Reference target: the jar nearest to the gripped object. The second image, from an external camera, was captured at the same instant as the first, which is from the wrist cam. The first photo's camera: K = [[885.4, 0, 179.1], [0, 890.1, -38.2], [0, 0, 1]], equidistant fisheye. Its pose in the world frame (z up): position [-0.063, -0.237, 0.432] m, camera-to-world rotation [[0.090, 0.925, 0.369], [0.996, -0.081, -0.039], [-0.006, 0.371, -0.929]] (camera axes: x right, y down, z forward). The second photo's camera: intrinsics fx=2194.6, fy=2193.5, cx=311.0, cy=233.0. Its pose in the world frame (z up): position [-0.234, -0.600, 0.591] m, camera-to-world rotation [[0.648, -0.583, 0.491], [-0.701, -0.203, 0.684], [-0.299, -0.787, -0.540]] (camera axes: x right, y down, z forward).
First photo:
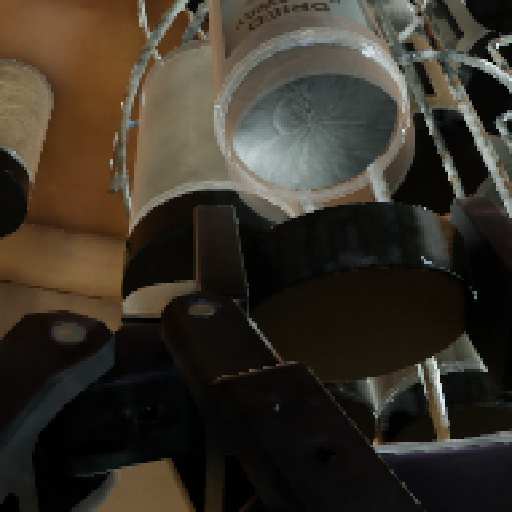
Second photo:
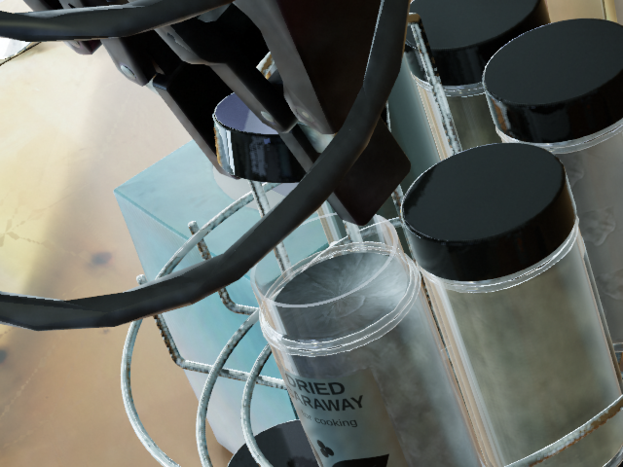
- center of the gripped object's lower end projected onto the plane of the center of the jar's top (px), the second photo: (338,240)

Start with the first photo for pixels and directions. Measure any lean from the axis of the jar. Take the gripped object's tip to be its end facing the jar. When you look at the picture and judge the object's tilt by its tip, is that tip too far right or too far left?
The tip is too far right.
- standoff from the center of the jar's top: 29 mm
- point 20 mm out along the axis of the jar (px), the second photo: (300,195)
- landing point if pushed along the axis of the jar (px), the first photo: (327,181)

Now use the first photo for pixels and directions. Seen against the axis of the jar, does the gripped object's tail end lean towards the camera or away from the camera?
away

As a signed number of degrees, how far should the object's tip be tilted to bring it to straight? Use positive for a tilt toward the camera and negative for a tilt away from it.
-16°
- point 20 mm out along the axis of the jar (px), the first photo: (335,213)

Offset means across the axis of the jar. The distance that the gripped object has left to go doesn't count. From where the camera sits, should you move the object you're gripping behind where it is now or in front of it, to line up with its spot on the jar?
In front

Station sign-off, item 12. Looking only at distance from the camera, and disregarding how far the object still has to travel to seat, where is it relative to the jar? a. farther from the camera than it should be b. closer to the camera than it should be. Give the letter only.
a
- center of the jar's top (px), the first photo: (322,153)
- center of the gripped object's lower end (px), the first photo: (348,272)
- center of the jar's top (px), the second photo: (323,257)
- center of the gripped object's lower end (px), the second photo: (304,150)
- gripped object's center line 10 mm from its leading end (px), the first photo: (355,318)
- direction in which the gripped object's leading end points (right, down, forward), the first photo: [-0.01, -0.61, 0.79]
